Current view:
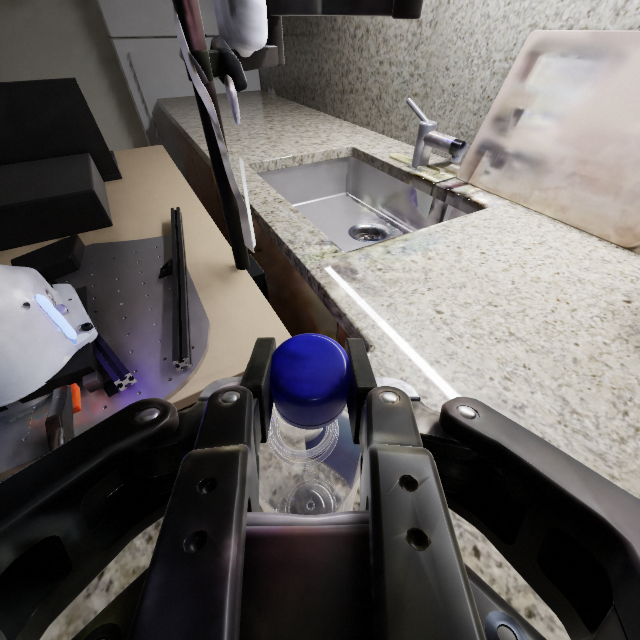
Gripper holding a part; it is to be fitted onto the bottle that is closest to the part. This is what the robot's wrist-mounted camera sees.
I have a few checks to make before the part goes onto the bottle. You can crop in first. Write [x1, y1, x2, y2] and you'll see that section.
[230, 310, 360, 440]
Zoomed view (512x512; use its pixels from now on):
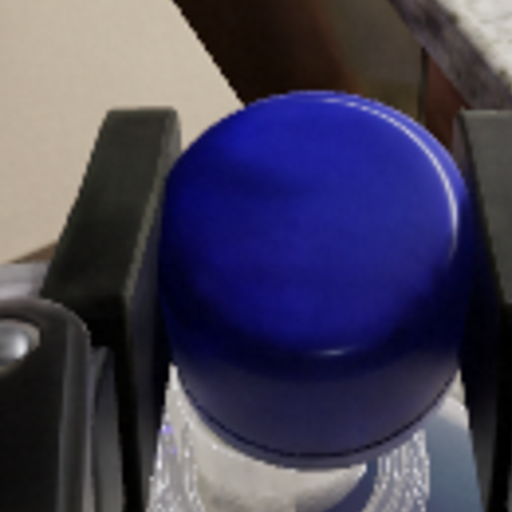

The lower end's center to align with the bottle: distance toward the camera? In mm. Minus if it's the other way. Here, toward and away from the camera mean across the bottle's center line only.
-0.7

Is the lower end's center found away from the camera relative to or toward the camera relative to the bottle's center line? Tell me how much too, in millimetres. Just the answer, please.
toward, 0.7 mm

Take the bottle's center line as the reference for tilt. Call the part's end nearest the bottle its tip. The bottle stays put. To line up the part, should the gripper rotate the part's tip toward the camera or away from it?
Rotate the tip 5° toward the camera.

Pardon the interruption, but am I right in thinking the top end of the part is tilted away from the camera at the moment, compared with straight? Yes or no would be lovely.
No
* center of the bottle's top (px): (276, 364)
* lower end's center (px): (318, 326)
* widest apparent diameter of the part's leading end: 293 px
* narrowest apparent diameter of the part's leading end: 270 px
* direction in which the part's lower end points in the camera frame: [0.00, 0.64, 0.77]
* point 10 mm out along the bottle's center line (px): (271, 315)
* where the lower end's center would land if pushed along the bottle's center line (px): (320, 365)
